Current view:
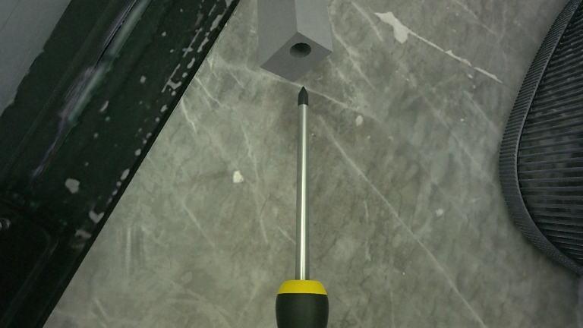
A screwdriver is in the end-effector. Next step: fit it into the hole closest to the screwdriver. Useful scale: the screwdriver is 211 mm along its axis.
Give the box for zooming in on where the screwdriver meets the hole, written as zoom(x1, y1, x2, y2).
zoom(240, 30, 350, 140)
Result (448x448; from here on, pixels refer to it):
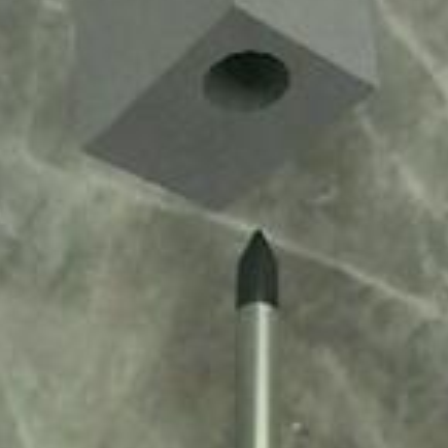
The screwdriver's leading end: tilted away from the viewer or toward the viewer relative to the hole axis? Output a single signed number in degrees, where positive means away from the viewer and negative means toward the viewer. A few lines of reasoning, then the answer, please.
Leading end at (258, 231)
20 mm back along its center line: (258, 355)
If it were straight, that would be at (269, 361)
The difference has a component of 6.8 px toward the viewer
At about 3.89 px/mm, that's 6.8 / 3.89 = 1.7 mm
Its tail end leans asin(1.7 / 20) = 5° that way, so its leading end points away from the viewer
Final answer: 5
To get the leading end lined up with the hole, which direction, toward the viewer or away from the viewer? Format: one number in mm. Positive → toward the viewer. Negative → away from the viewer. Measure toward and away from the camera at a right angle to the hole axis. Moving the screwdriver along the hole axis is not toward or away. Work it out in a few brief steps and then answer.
Leading end at (258, 231), hole at (246, 82)
Gap along the axis ≈ 19.2 mm
Pushed straight in, it lands at (248, 116)
Its miss has a component of 33.3 px away from the viewer
Scale that way ≈ 4.95 px/mm
Offset = 33.3 / 4.95 = 6.7 mm
Final answer: 6.7
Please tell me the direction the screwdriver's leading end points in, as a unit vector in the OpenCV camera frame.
[0.02, -0.90, 0.44]
